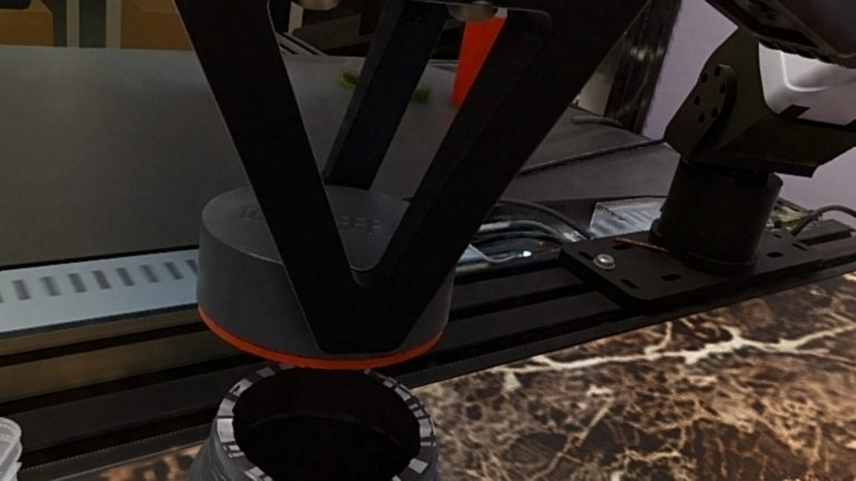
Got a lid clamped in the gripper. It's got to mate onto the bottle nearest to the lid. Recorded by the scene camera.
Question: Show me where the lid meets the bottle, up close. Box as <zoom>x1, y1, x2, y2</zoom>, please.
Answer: <zoom>90, 11, 560, 481</zoom>
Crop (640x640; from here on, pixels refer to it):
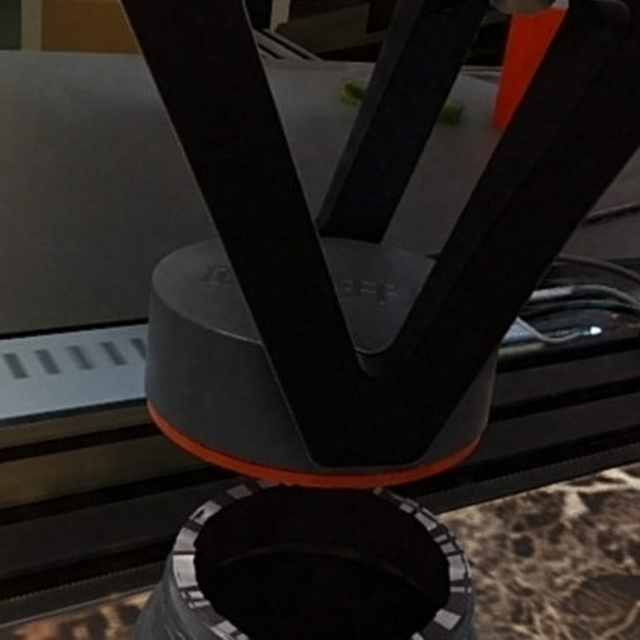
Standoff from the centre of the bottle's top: 17.1 mm
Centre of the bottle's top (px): [326, 559]
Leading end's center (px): [318, 404]
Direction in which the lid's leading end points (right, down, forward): [-0.15, 0.93, 0.34]
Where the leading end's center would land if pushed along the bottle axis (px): [305, 497]

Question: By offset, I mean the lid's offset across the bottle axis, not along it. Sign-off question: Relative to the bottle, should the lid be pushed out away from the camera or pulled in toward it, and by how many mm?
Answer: In toward the camera, 14.5 mm

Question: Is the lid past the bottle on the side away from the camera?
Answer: Yes

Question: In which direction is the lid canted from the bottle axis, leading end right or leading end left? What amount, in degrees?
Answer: Right, 1 degree

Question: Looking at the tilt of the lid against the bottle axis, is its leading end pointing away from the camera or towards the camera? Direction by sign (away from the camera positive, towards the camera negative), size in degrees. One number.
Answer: -5

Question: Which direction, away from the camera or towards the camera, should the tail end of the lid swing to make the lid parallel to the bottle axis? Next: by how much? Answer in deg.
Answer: Towards, 5 degrees
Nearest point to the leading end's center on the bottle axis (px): [341, 461]
